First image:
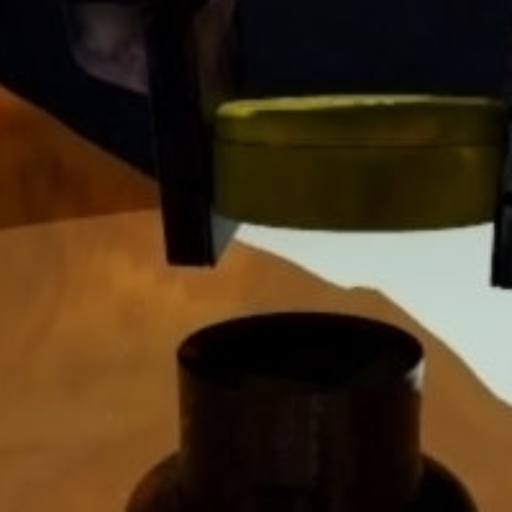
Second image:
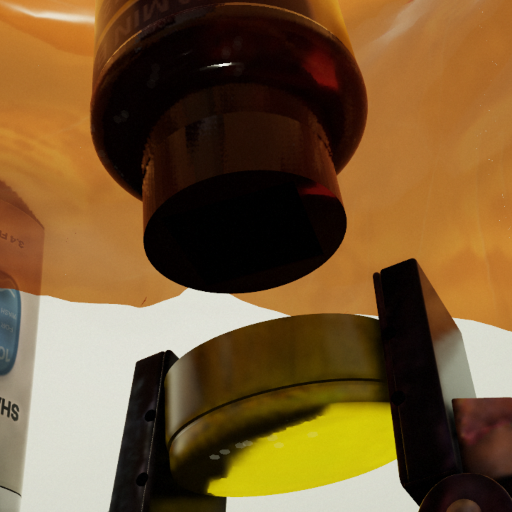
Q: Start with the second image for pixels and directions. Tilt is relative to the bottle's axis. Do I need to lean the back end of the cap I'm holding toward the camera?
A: Yes.
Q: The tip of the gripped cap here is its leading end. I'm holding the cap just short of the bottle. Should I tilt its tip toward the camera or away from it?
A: Away from the camera.
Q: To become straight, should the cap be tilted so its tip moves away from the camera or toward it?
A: It should be tilted so its tip moves away from the camera.
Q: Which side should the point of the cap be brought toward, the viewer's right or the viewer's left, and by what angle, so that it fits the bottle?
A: The viewer's right, 2°
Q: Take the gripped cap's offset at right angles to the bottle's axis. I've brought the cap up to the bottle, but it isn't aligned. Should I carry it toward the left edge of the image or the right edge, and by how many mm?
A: The left edge, 3.4 mm
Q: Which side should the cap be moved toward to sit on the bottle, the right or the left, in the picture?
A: left
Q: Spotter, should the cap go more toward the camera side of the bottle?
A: Yes
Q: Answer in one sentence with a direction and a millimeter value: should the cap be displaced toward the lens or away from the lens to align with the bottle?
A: It should be displaced 17.3 mm toward the lens.
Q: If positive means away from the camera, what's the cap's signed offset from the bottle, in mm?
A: +17.3 mm
